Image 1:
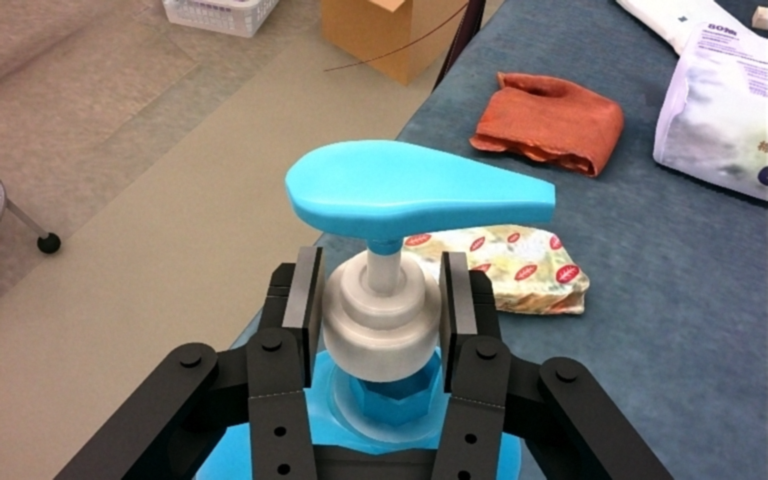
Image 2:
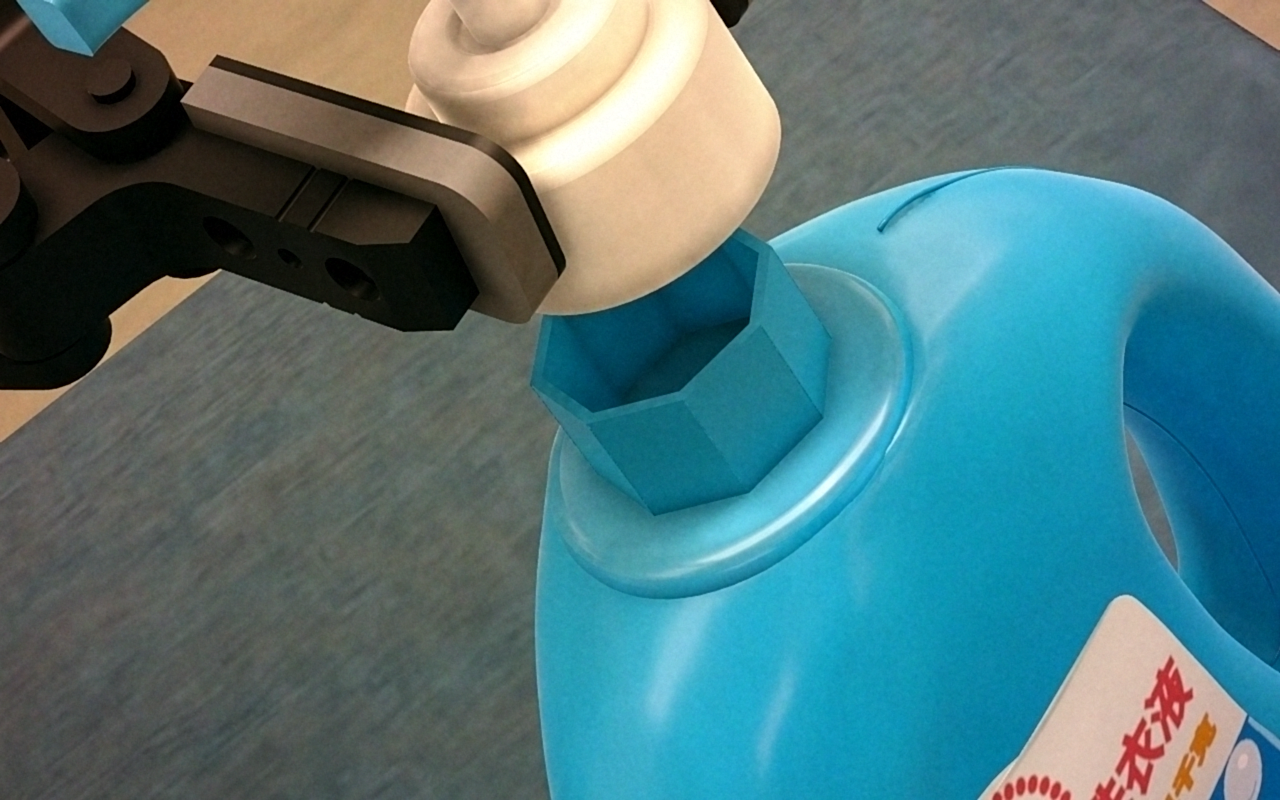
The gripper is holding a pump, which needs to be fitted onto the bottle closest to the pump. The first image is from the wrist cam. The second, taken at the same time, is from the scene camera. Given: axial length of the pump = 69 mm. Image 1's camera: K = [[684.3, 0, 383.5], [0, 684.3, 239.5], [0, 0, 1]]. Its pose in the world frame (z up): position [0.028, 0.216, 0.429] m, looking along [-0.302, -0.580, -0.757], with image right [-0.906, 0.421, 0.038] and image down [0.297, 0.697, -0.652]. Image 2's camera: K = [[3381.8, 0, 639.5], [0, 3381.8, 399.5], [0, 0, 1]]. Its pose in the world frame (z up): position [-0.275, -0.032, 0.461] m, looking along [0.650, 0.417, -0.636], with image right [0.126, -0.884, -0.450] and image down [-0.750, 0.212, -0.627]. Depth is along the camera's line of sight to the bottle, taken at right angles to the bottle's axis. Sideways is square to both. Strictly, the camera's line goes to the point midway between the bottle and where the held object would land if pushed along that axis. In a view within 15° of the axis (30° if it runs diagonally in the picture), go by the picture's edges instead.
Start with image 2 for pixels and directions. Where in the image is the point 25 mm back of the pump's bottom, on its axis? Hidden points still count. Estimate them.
(516, 20)
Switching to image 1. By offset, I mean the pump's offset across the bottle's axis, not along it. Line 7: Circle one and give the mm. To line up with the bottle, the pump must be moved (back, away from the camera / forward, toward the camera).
Forward, toward the camera, 2 mm
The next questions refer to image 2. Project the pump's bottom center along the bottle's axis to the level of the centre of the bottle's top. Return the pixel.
(690, 278)
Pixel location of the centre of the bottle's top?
(649, 315)
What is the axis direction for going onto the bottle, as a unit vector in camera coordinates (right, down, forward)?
[0.45, 0.63, 0.64]
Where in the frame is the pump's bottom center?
(628, 187)
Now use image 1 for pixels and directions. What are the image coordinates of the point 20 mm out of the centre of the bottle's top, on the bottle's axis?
(399, 328)
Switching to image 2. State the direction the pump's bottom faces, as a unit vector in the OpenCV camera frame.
[0.45, 0.64, 0.63]
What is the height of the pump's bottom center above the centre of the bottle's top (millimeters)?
15 mm
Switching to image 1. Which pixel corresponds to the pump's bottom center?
(380, 331)
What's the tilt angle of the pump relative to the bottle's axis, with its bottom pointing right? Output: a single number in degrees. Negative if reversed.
1
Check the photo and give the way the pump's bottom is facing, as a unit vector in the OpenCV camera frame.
[-0.03, 0.65, 0.76]
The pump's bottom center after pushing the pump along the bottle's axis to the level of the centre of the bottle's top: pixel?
(379, 356)
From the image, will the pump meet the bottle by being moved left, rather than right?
No
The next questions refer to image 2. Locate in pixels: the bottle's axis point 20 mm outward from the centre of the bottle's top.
(563, 191)
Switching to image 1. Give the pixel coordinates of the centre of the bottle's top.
(395, 362)
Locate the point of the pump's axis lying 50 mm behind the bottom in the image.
(385, 223)
